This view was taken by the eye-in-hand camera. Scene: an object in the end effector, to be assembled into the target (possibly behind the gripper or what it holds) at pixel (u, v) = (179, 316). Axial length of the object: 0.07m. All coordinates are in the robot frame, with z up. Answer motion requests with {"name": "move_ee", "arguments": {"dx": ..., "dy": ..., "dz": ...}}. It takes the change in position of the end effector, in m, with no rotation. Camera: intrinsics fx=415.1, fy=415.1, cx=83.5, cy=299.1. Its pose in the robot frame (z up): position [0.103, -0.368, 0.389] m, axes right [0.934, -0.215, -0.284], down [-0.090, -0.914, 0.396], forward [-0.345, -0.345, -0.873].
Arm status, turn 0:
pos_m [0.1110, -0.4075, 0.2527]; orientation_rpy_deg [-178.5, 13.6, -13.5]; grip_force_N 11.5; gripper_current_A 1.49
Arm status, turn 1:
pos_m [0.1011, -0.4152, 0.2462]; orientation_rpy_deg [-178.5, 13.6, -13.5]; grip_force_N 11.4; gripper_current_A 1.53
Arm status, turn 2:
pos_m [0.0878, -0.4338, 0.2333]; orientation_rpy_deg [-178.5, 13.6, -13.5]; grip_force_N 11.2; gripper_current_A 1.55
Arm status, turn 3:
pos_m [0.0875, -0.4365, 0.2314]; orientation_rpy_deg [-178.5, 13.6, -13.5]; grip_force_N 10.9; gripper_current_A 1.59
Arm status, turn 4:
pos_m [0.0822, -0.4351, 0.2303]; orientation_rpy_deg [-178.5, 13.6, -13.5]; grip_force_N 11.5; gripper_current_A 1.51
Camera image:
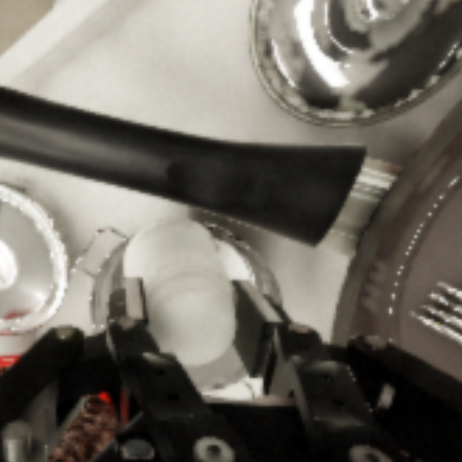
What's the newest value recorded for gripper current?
1.51 A

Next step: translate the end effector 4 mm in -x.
{"name": "move_ee", "arguments": {"dx": -0.0040, "dy": 0.0000, "dz": 0.0000}}
